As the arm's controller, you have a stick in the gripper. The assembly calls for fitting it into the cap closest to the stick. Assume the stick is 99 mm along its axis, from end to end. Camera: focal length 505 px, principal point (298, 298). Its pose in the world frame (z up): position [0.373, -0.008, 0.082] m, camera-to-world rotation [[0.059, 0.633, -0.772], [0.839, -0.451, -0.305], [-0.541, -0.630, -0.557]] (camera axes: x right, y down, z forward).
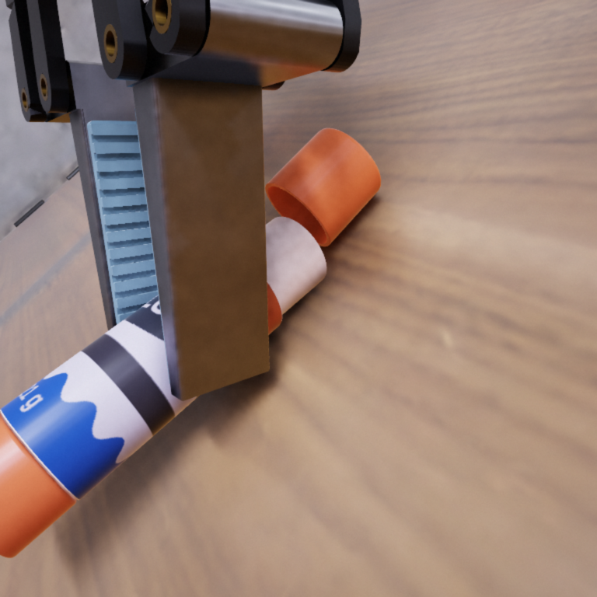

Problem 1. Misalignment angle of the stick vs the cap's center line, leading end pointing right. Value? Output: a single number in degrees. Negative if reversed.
8
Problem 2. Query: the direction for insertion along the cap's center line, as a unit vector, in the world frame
[-0.56, 0.83, 0.00]
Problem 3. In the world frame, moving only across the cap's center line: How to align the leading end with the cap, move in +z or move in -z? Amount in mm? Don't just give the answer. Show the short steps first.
Move right ≈ -7.0 mm, along [0.40, 0.27, -0.87]
Move away from the camera ≈ 2.7 mm, along [-0.72, -0.49, -0.49]
z: -7.0 × -0.87 + 2.7 × -0.49 = 4.8 mm
Final answer: +z, 4.8 mm
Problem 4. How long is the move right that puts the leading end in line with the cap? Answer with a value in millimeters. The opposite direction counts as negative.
-7.0
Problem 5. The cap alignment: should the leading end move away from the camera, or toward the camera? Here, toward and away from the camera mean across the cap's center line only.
away
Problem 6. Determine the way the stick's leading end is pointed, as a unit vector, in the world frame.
[-0.68, 0.69, -0.25]
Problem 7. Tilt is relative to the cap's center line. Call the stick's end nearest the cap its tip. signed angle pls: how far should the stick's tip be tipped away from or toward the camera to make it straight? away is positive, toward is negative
-16°
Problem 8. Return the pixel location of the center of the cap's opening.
(297, 216)
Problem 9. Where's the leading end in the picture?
(297, 250)
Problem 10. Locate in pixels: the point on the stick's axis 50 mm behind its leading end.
(161, 358)
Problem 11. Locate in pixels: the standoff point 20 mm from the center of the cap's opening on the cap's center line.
(251, 263)
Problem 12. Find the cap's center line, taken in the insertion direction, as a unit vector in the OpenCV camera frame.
[0.66, -0.73, 0.18]
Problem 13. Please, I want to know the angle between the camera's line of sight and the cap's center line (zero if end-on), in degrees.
73°
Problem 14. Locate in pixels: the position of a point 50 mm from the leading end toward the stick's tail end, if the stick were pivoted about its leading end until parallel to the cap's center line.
(176, 379)
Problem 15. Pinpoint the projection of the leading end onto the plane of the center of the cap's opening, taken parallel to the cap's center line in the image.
(315, 230)
